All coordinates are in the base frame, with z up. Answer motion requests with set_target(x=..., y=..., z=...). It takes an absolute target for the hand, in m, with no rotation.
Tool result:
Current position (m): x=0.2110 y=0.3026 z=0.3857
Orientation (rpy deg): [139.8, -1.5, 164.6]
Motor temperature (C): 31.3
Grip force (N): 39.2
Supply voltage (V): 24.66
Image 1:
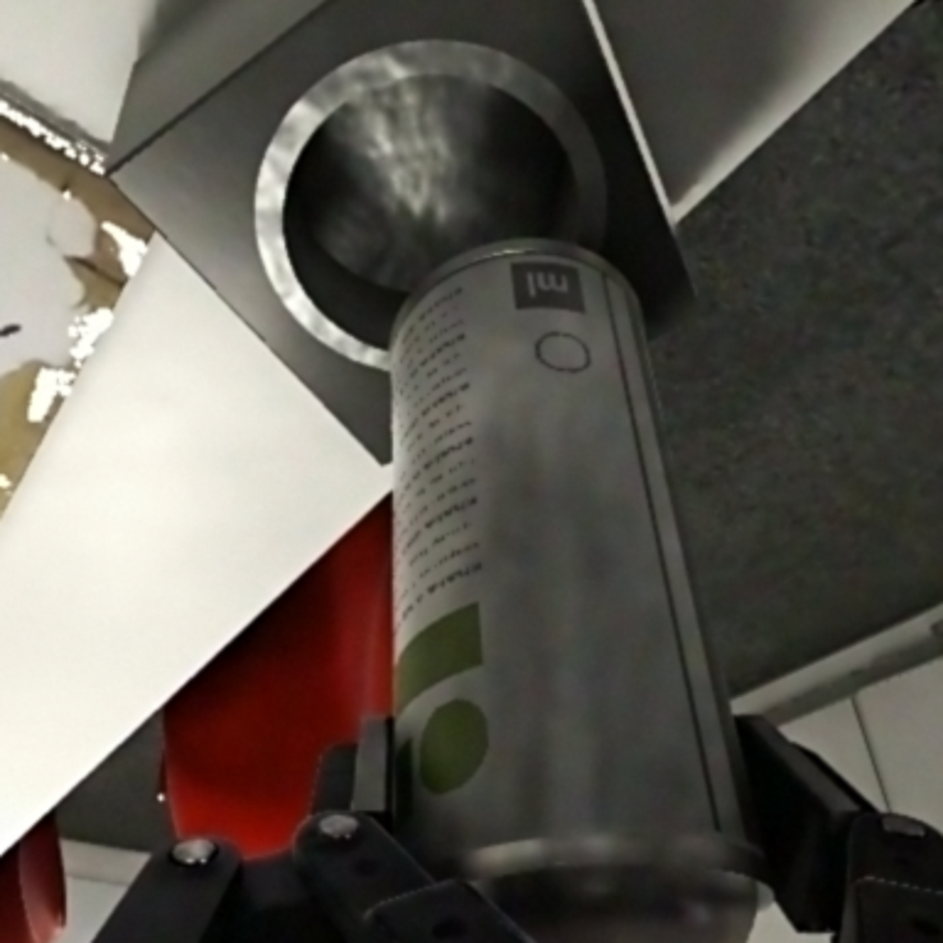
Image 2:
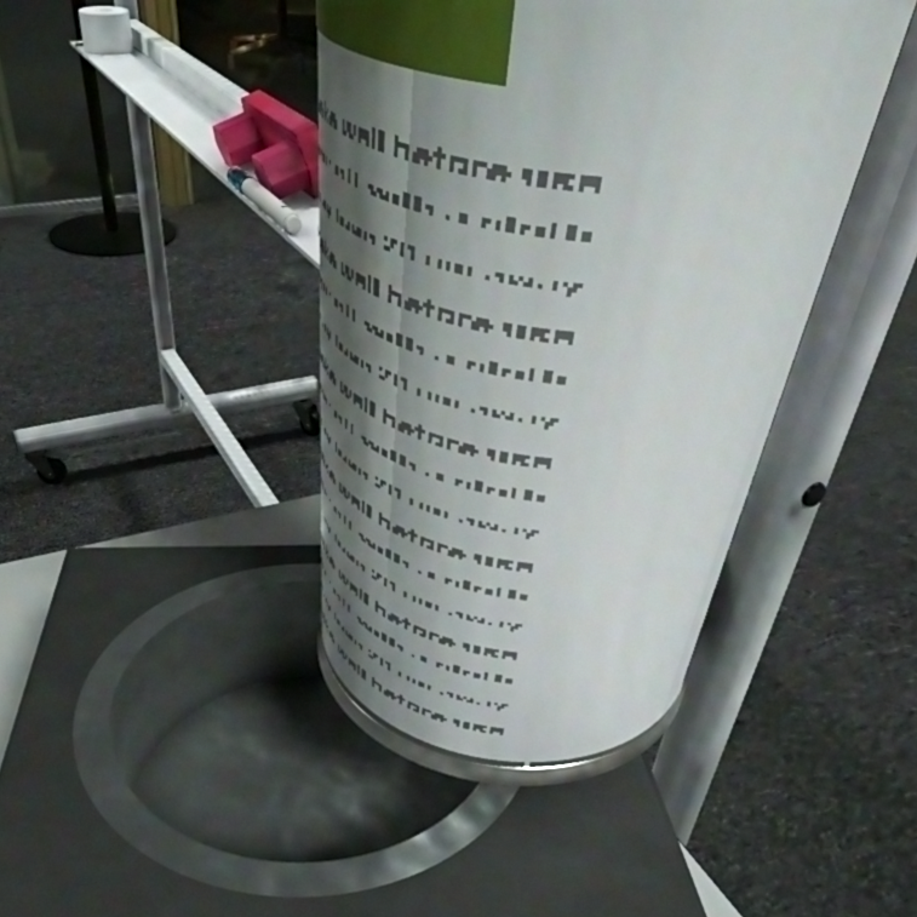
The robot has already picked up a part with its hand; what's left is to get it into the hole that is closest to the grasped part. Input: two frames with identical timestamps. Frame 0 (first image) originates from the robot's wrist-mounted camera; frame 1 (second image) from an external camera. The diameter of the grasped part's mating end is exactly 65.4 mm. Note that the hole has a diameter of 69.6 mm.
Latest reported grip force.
39.2 N
